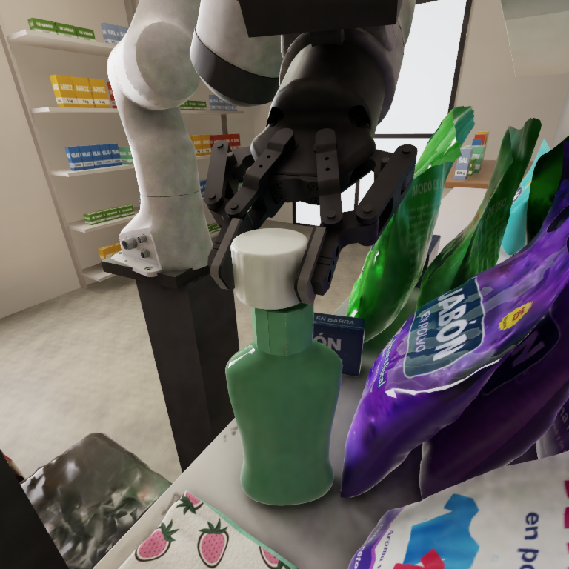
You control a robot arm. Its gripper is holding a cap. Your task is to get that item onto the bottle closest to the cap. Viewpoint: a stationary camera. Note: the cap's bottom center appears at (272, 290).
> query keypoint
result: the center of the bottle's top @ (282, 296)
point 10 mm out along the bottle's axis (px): (282, 281)
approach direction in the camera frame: [0.02, 0.90, 0.43]
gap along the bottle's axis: 3.2 mm
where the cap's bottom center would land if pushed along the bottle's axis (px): (272, 295)
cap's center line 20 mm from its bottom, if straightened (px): (271, 258)
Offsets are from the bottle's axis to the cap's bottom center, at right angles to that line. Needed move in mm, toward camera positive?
2.2 mm
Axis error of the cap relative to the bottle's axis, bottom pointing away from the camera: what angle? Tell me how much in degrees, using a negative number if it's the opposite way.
4
